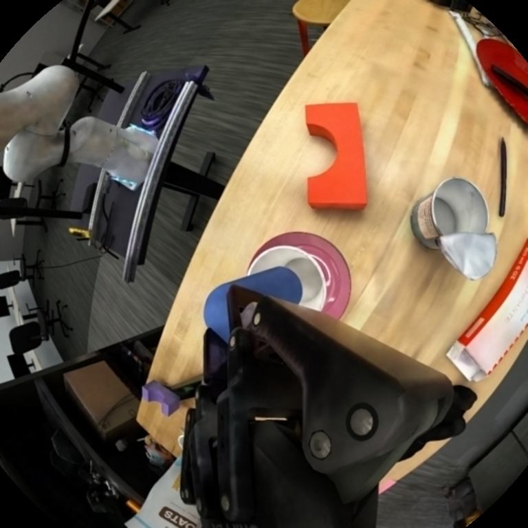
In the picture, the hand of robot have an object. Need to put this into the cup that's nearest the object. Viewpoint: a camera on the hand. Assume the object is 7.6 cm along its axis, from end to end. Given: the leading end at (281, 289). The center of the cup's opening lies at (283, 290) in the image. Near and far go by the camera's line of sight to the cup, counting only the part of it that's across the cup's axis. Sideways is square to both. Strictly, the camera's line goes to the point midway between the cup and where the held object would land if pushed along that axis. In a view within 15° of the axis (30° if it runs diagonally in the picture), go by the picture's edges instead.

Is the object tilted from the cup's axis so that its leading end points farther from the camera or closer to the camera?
Closer
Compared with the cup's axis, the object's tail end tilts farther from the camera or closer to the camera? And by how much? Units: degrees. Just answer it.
Farther, 8°
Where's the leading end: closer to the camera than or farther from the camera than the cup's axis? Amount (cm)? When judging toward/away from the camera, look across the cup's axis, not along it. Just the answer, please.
Closer, 0.22 cm
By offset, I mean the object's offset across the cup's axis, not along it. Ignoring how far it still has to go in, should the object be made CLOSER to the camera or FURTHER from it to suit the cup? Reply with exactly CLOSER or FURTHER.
FURTHER
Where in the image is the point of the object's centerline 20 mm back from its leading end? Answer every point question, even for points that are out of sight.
(271, 294)
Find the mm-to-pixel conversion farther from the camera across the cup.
1.1
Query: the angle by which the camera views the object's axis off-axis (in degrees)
26°
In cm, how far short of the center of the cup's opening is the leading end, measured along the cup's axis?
Unclear at this size: probably 0.00 to 1.50 cm. A closer look would settle it.
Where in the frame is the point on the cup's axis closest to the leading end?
(280, 292)
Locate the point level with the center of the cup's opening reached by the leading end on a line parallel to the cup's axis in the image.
(284, 287)
